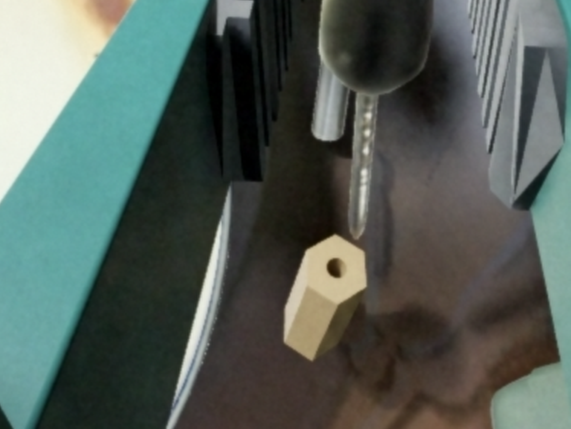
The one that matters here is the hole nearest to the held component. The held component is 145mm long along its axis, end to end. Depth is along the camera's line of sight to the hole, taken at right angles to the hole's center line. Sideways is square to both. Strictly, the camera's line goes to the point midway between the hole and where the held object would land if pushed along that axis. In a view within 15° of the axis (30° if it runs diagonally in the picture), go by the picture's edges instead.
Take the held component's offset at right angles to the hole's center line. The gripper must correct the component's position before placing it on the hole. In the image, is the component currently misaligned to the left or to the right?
To the right

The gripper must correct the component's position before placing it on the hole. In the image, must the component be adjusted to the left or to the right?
To the left

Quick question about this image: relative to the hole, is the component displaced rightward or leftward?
It's displaced rightward.

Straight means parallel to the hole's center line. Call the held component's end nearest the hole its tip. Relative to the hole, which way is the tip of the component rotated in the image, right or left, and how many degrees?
Right, 10 degrees

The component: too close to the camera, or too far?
Too far
